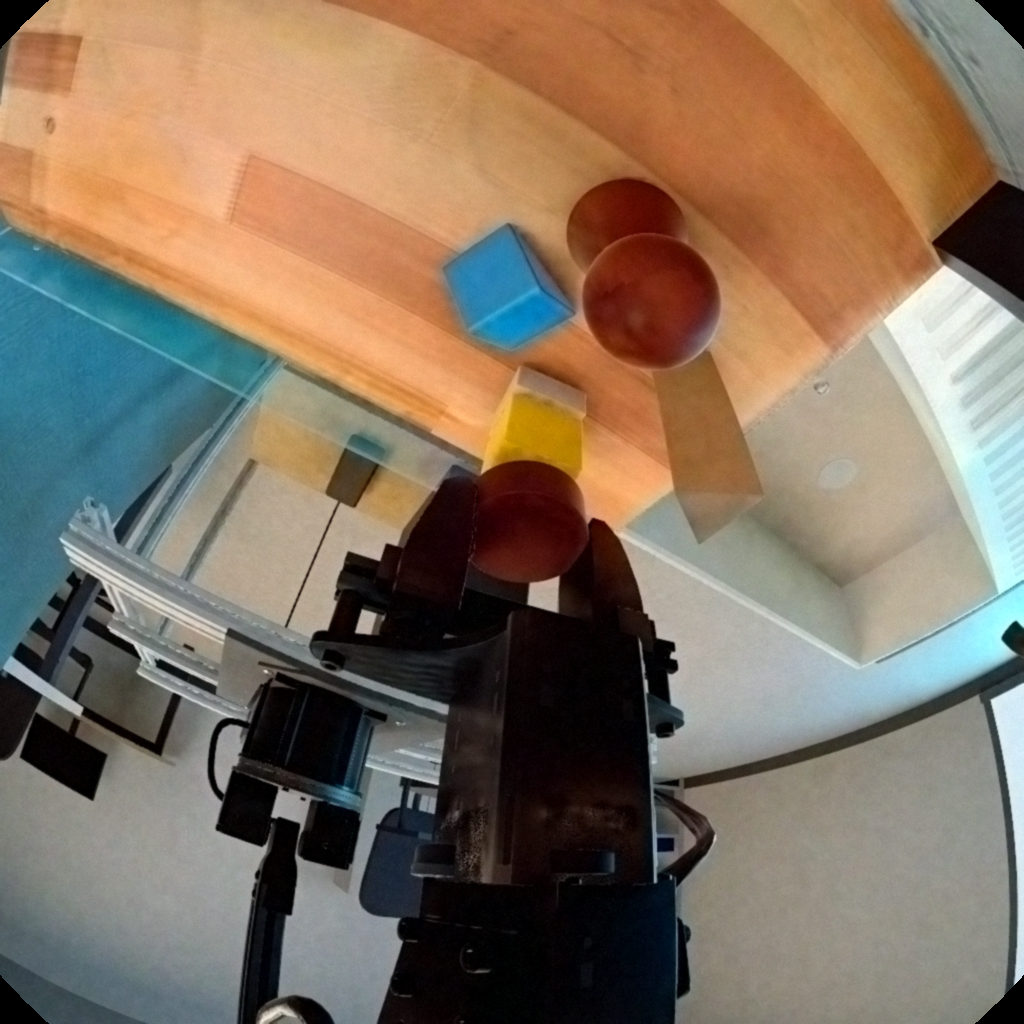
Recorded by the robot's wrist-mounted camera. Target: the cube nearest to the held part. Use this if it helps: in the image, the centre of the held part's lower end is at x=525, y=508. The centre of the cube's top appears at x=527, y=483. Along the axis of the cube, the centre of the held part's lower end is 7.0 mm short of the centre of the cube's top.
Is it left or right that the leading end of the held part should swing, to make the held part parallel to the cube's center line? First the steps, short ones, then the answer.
Leading end at x=525, y=508
10 mm back along its center line: x=524, y=528
If it were straight, that would be at x=522, y=531
The difference has a component of 1.9 px right
At about 3.07 px/mm, that's 1.9 / 3.07 = 0.6 mm
Its rear end leans asin(0.6 / 10) = 3° that way, so its leading end points left
So: Right

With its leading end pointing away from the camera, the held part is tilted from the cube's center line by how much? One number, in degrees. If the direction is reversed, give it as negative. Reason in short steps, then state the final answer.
If it were straight, the held part would be seen about 49° from end-on
It's seen about 40° from end-on
Its rear end leans 49 - 40 = 9° closer to the camera, so its leading end points farther from the camera
So: 9

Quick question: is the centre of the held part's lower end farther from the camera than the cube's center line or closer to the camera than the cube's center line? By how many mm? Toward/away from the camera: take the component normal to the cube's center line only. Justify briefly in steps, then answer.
Leading end at x=525, y=508, cube at x=527, y=483
Gap along the axis ≈ 7.0 mm
Pushed straight on, it lands at x=527, y=493
Its miss has a component of 9.4 px farther from the camera
Scale that way ≈ 1.99 px/mm
Offset = 9.4 / 1.99 = 4.7 mm
So: 4.7 mm farther
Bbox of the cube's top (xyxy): [475, 440, 583, 520]
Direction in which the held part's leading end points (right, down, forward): [0.04, -0.65, 0.76]
